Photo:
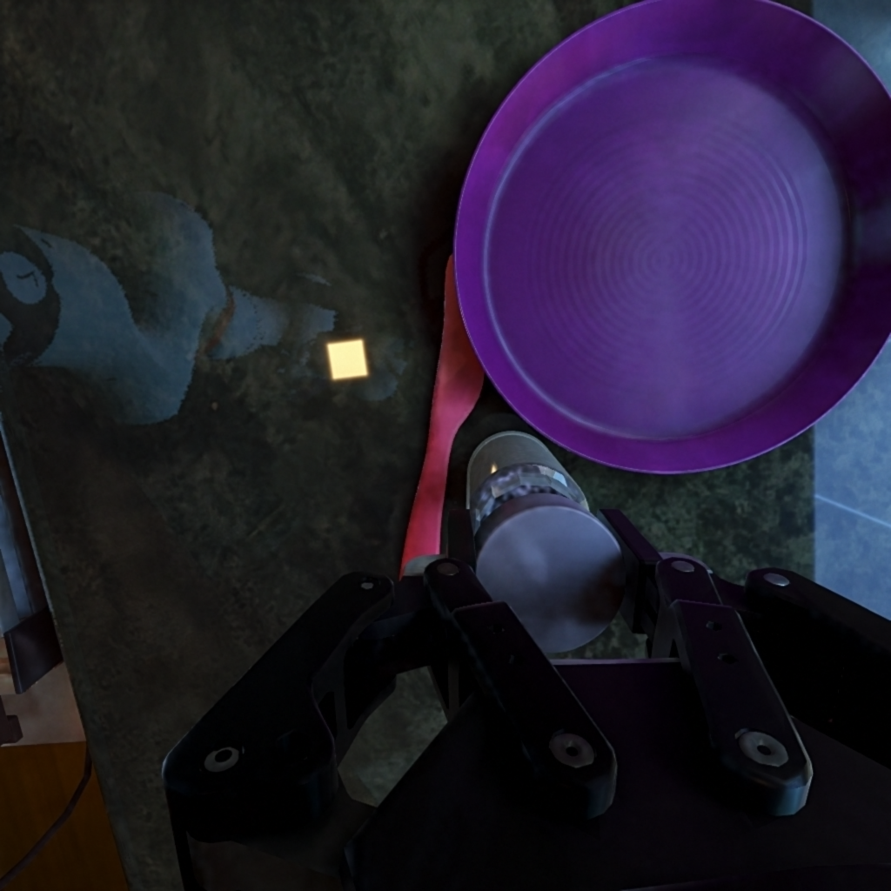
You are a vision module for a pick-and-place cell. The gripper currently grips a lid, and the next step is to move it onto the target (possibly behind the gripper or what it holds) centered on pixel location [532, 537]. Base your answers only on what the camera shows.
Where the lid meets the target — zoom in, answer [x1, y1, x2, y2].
[440, 380, 720, 660]
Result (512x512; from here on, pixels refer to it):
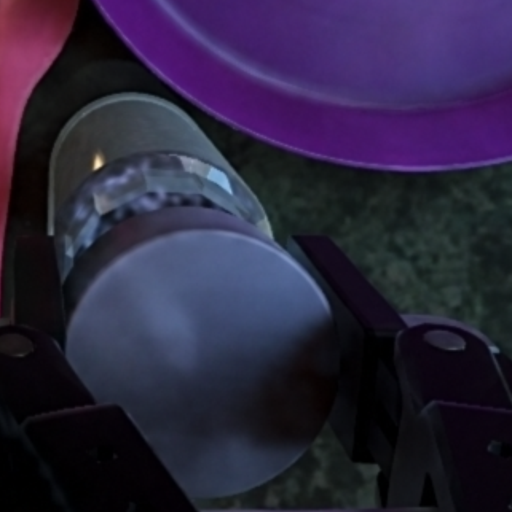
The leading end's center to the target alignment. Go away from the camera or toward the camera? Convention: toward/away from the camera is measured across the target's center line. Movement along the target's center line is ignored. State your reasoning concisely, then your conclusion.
Leading end at [181, 332], target at [168, 286]
Gap along the axis ≈ 7.7 mm
Pushed straight on, it lands at [175, 314]
Its miss has a component of 29.1 px away from the camera
Scale that way ≈ 5.51 px/mm
Offset = 29.1 / 5.51 = 5.3 mm
So: Toward
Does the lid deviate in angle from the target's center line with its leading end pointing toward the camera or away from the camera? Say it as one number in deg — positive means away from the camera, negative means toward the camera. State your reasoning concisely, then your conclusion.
If it were straight, the lid would be seen about 24° from end-on
It's seen about 23° from end-on
Its tail end leans 24 - 23 = 1° toward the camera, so its leading end points away from the camera
So: 1
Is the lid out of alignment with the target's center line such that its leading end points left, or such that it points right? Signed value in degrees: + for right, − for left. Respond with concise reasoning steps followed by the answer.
Leading end at [181, 332]
10 mm back along its center line: [193, 355]
If it were straight, that would be at [189, 357]
The difference has a component of 4.4 px right
At about 6.51 px/mm, that's 4.4 / 6.51 = 0.7 mm
Its tail end leans asin(0.7 / 10) = 4° that way, so its leading end points left
So: -4
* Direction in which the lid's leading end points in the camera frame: [-0.01, -0.13, 0.99]
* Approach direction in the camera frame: [0.05, -0.17, 0.98]
